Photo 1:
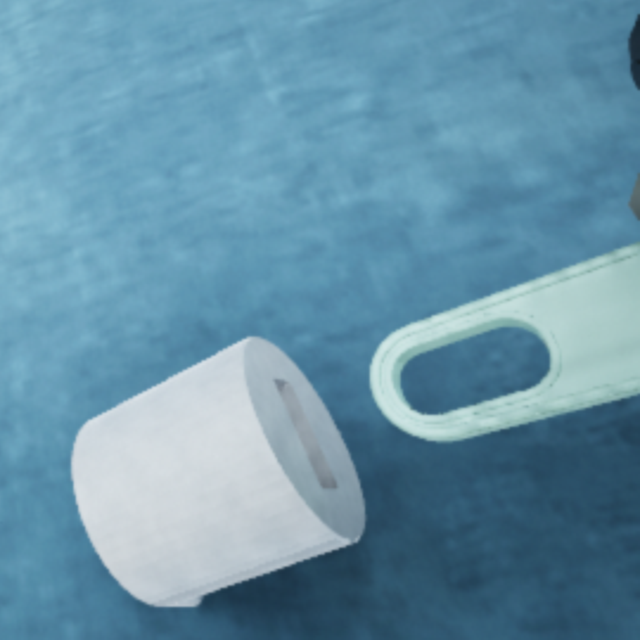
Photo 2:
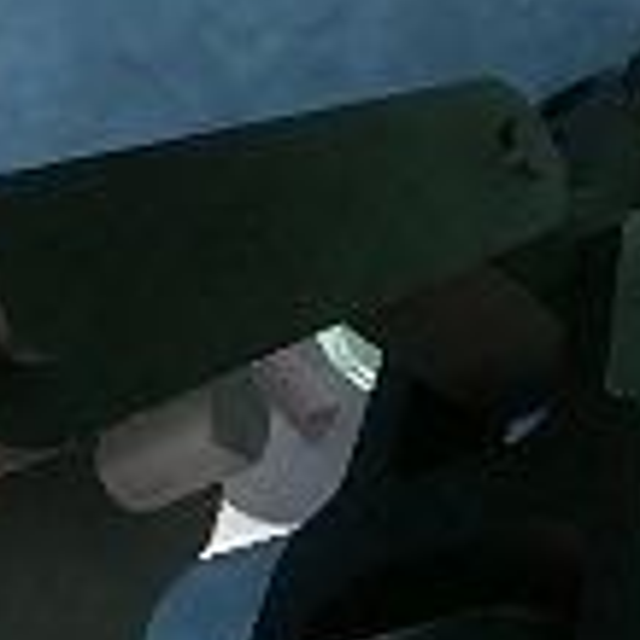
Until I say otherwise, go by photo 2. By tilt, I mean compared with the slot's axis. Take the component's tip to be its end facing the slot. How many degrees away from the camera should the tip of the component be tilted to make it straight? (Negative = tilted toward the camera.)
7°

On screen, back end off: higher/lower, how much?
Lower, 3°
